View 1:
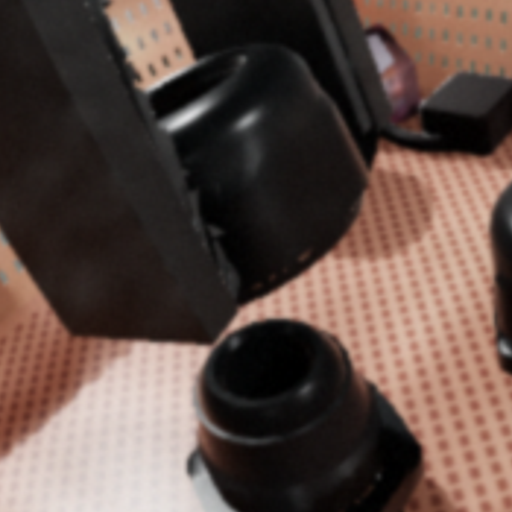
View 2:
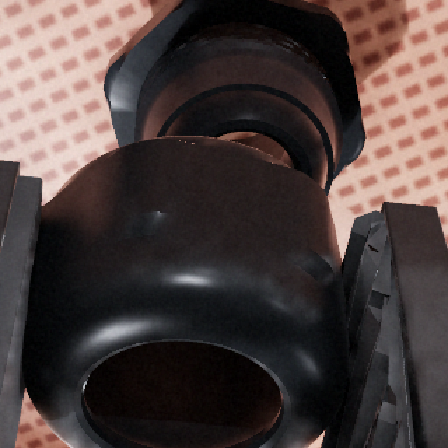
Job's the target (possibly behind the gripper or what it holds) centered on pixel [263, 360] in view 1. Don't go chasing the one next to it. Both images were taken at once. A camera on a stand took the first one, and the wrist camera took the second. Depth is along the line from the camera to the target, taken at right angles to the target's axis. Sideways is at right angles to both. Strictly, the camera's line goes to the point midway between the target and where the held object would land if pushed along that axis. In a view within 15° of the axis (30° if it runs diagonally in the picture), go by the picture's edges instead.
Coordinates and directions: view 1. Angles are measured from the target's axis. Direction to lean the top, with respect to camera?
Toward the camera.

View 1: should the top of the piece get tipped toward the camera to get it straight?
yes

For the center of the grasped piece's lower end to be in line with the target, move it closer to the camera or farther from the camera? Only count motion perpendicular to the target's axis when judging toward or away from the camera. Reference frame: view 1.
Closer

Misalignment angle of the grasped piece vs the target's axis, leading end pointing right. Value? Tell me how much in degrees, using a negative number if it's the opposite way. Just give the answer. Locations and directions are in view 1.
12

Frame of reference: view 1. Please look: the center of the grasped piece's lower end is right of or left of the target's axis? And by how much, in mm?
4.5 mm right

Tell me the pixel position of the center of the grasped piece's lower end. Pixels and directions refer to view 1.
(254, 240)

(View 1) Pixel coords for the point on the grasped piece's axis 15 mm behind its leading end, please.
(208, 159)

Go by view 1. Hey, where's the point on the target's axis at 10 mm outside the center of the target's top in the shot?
(248, 314)

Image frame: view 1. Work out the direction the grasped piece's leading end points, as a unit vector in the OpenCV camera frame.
[0.37, 0.83, 0.41]

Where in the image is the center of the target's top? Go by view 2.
(242, 183)

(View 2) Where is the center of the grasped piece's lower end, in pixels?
(188, 244)

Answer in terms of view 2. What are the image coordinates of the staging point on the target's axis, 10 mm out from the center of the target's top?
(246, 215)

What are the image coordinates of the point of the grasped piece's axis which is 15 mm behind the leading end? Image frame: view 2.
(185, 332)

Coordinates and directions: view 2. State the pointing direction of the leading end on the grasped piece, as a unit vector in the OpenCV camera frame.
[0.06, -0.66, 0.75]

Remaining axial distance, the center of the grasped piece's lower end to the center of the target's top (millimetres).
18.4 mm

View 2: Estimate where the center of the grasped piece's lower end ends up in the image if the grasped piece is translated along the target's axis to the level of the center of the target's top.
(188, 182)

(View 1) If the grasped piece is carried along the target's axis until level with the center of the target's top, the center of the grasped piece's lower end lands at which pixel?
(281, 327)
